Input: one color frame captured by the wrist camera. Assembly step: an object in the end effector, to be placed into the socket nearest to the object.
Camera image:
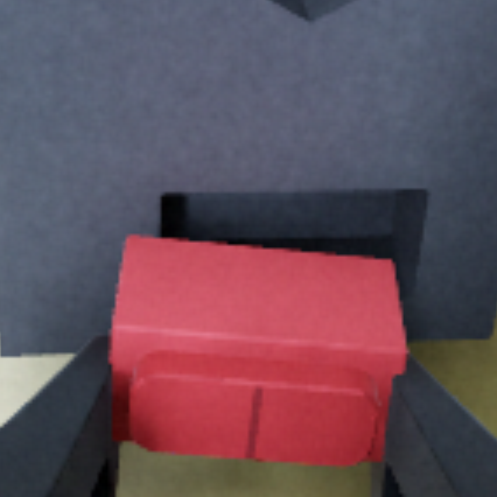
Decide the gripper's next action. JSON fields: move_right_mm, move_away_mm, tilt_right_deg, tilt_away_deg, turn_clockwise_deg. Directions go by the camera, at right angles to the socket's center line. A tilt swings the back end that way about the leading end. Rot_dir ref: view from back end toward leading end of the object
{"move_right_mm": 5.9, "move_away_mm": -2.5, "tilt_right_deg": 6, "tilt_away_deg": 6, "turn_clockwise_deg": -3}
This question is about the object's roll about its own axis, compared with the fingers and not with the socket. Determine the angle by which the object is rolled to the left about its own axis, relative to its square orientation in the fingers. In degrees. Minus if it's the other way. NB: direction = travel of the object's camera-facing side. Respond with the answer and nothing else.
-3
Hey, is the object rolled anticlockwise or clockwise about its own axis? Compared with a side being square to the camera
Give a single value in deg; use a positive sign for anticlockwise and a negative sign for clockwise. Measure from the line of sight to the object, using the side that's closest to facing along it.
-6
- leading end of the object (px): (255, 303)
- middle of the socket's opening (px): (292, 248)
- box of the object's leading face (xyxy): [120, 234, 394, 367]
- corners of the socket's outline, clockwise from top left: (159, 193), (429, 188), (413, 298), (159, 306)
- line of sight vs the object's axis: 32°
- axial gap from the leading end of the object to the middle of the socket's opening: 5.8 mm
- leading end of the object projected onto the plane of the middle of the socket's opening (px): (249, 275)
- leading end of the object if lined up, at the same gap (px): (299, 275)
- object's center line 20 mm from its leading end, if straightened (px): (277, 412)
